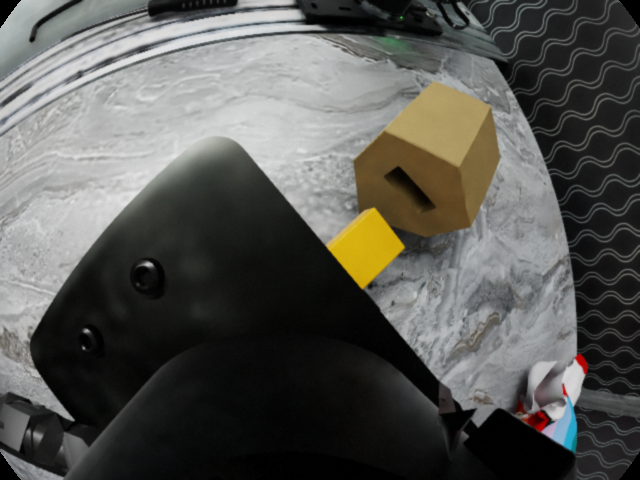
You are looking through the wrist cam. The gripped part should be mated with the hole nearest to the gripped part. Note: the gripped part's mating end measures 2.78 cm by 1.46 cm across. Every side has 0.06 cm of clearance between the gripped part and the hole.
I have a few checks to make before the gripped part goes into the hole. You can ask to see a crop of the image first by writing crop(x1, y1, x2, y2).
crop(330, 110, 510, 290)
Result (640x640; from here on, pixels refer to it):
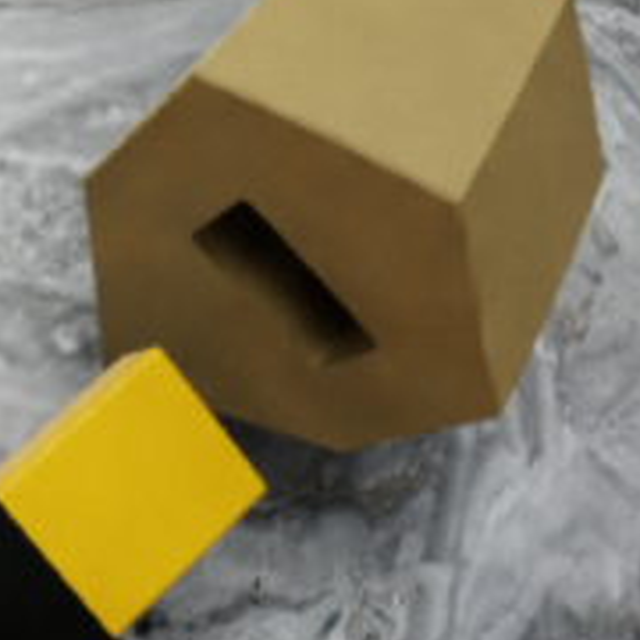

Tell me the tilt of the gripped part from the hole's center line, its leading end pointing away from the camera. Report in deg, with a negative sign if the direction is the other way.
-7

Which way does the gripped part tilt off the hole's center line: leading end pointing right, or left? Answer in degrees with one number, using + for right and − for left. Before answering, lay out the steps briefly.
Leading end at [196, 419]
20 mm back along its center line: [102, 508]
If it were straight, that would be at [121, 518]
The difference has a component of 21.5 px left
At about 6.87 px/mm, that's 21.5 / 6.87 = 3.1 mm
Its back end leans asin(3.1 / 20) = 9° that way, so its leading end points right
Final answer: 9

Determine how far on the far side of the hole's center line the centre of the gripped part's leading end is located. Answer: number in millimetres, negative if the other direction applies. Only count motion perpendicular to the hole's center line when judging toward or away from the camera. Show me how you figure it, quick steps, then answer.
Leading end at [196, 419], hole at [283, 289]
Gap along the axis ≈ 17.1 mm
Pushed straight in, it lands at [252, 343]
Its miss has a component of 61.7 px farther from the camera
Scale that way ≈ 3.73 px/mm
Offset = 61.7 / 3.73 = 16.5 mm
Final answer: 16.5

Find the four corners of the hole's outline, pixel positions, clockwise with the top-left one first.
[187, 236], [244, 197], [380, 348], [315, 371]

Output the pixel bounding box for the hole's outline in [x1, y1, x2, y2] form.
[187, 197, 380, 371]

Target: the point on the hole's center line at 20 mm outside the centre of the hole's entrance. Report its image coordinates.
[213, 385]

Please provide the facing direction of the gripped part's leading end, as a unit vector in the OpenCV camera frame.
[0.74, -0.66, 0.14]
